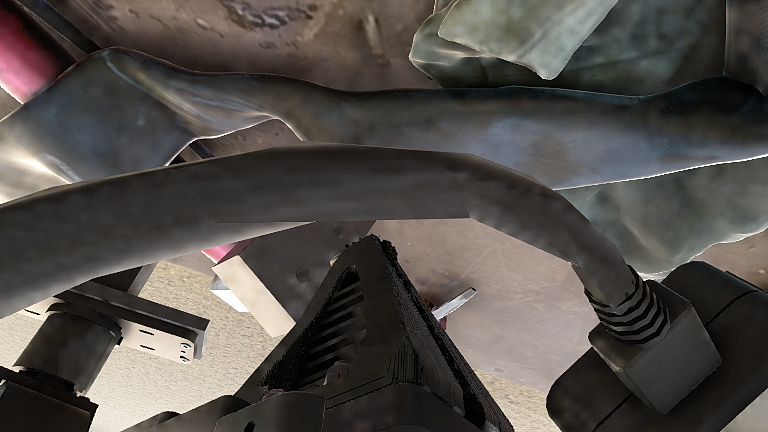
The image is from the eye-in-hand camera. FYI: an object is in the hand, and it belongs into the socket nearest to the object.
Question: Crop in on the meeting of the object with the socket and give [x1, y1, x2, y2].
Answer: [270, 220, 370, 320]
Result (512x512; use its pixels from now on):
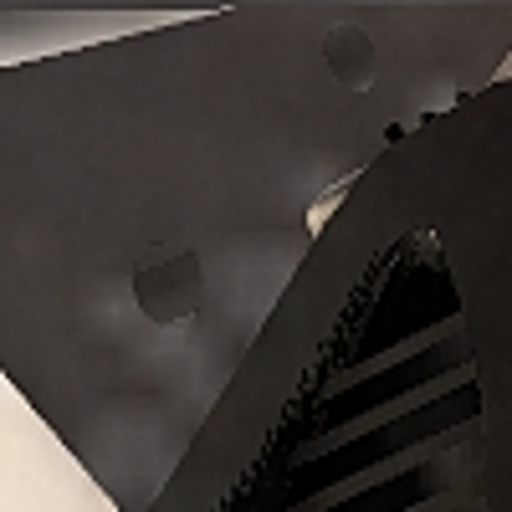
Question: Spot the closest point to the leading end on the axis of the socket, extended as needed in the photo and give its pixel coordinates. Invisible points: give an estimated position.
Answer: (341, 213)
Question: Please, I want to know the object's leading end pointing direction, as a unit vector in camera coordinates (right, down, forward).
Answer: [-0.73, 0.32, 0.60]
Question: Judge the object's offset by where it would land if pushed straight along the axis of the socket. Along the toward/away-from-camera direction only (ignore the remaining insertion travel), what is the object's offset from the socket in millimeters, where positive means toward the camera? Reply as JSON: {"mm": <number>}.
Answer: {"mm": 2.1}
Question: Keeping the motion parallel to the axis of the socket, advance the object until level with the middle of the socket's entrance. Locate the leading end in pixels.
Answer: (152, 288)
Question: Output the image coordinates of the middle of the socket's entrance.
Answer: (170, 281)
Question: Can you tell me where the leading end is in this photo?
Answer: (324, 219)
